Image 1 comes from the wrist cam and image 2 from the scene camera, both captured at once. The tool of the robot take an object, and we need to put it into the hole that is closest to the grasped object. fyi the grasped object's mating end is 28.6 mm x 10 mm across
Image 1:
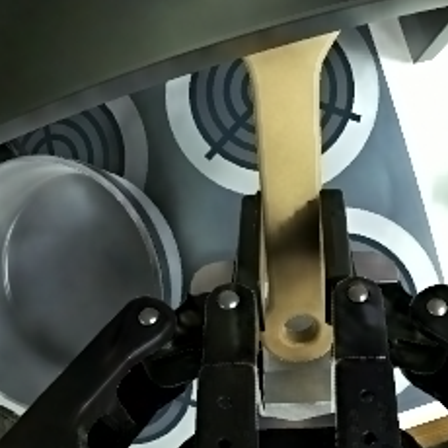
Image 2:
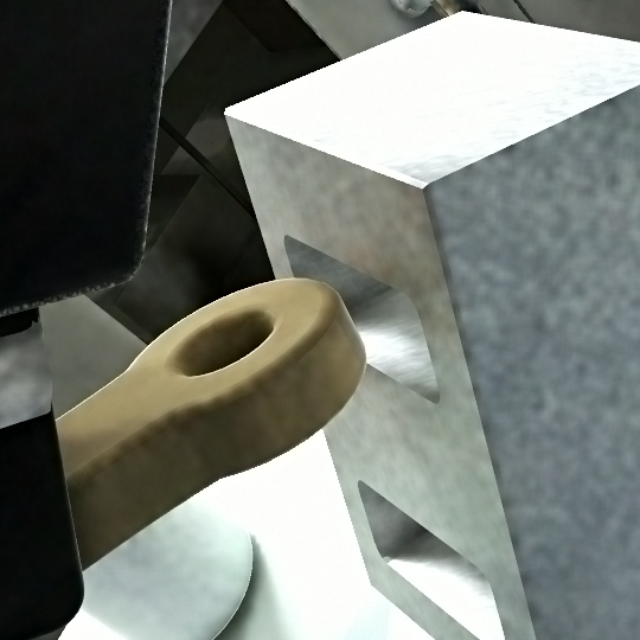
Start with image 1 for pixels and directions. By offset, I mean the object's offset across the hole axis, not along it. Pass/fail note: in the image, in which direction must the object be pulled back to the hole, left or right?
Right
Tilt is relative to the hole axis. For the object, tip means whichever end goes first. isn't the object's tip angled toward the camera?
yes
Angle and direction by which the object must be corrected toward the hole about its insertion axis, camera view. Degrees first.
5° clockwise
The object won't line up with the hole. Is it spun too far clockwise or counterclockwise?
It's spun 5° too far counterclockwise.
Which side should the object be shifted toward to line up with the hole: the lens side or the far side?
the far side
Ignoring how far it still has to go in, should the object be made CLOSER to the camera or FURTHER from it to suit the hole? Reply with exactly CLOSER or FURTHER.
FURTHER
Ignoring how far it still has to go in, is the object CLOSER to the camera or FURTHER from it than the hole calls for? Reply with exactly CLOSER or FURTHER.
CLOSER
